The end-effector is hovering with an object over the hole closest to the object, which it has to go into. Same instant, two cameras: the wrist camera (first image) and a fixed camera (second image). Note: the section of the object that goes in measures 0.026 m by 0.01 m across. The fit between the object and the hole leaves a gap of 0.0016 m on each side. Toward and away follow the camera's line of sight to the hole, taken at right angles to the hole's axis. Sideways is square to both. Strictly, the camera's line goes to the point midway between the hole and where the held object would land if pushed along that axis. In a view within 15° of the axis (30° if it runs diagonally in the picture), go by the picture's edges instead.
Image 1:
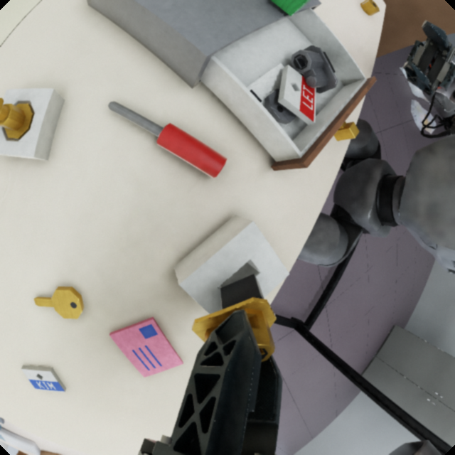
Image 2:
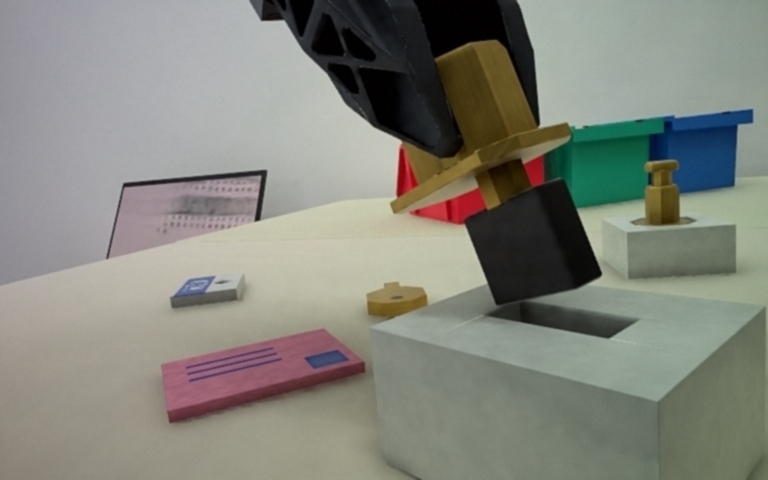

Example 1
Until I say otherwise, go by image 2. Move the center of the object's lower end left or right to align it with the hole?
right
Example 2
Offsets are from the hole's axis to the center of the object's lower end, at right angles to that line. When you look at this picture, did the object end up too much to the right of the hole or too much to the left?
left
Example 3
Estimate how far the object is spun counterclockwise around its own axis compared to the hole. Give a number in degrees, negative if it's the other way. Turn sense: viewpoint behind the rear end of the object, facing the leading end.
-9
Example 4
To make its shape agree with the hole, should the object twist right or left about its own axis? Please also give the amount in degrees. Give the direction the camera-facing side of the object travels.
9° right
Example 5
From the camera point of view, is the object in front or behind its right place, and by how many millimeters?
Behind, 1.6 mm
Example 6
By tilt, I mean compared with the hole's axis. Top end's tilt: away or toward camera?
away
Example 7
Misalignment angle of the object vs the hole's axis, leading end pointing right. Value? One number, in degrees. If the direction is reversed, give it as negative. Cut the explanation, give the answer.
+18
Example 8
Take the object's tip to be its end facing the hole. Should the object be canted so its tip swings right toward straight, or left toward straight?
Left
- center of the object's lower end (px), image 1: (239, 285)
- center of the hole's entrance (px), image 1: (239, 279)
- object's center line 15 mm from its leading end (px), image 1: (242, 300)
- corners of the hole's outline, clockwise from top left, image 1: (218, 287), (250, 259), (260, 272), (229, 299)
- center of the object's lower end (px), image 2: (546, 292)
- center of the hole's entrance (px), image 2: (557, 316)
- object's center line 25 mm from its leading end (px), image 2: (506, 190)
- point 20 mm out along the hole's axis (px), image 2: (553, 228)
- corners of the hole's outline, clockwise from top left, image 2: (484, 315), (518, 300), (638, 318), (608, 337)
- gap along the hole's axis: 5.1 mm
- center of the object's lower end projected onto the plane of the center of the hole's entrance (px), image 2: (547, 314)
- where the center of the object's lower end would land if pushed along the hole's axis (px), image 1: (236, 282)
